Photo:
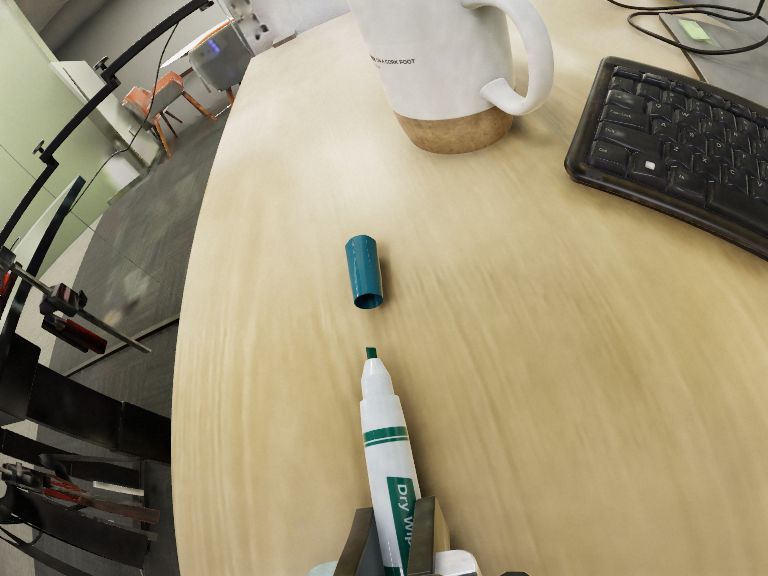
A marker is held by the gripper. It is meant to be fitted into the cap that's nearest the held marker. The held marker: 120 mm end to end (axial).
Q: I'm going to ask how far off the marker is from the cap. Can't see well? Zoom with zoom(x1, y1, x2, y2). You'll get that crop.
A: zoom(310, 250, 480, 420)
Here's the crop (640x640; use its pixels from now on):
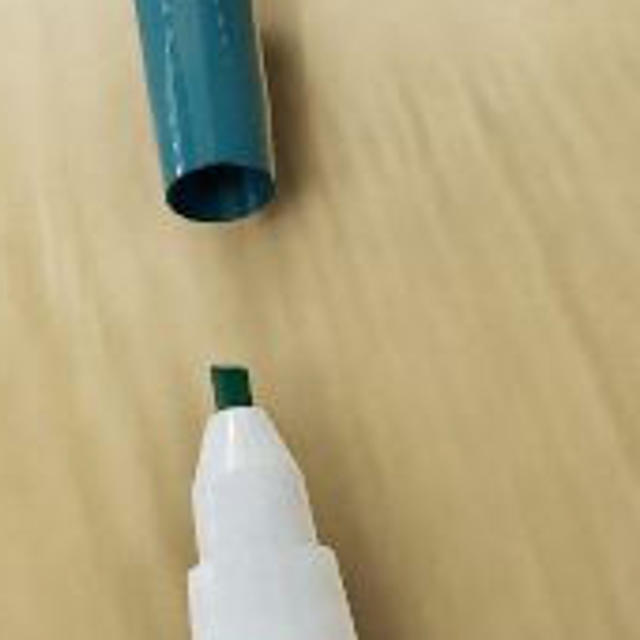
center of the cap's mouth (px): [220, 193]
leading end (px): [224, 359]
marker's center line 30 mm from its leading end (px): [266, 617]
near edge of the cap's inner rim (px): [216, 163]
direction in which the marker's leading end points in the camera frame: [-0.16, -0.83, 0.53]
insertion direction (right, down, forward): [-0.14, -0.80, 0.58]
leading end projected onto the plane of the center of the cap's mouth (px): [200, 178]
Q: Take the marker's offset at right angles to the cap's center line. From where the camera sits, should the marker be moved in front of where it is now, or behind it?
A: behind
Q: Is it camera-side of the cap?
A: Yes.
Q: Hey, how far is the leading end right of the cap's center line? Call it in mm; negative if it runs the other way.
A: -2.2
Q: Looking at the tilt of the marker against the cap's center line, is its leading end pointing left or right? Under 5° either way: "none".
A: none
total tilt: 3°
